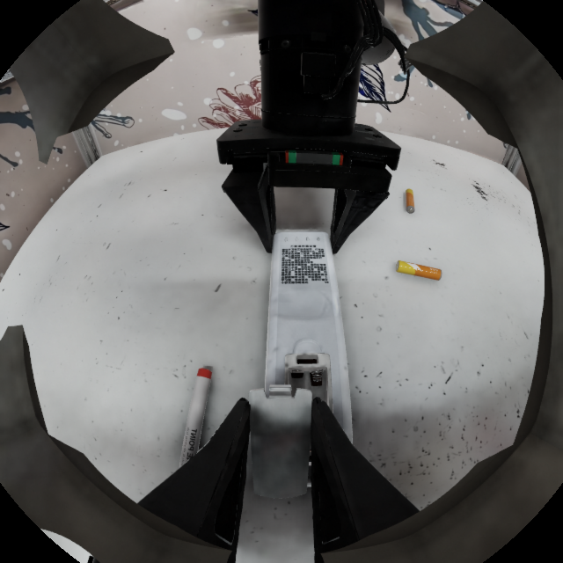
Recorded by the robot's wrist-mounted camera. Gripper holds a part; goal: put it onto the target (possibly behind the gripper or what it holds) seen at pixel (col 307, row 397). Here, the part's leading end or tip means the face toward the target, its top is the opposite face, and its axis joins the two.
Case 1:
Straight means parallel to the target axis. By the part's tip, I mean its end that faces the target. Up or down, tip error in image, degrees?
Up 31°
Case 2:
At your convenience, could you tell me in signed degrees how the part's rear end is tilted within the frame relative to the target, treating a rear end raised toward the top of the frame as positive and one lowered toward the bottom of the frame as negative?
-31°
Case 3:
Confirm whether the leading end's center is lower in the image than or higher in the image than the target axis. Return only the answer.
higher
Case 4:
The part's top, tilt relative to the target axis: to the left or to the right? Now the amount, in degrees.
right, 2 deg
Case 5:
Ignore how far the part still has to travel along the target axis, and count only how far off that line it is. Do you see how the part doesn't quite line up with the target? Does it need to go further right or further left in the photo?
It needs to go further right.
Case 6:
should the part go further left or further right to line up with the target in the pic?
further right
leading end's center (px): (280, 386)
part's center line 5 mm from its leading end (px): (280, 390)
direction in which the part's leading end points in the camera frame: [-0.02, 0.09, 1.00]
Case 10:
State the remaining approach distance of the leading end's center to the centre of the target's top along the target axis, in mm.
Can't tell exactly from nearly end-on: roughly 19 to 33 mm. A side view would settle it.
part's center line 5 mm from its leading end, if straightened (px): (279, 384)
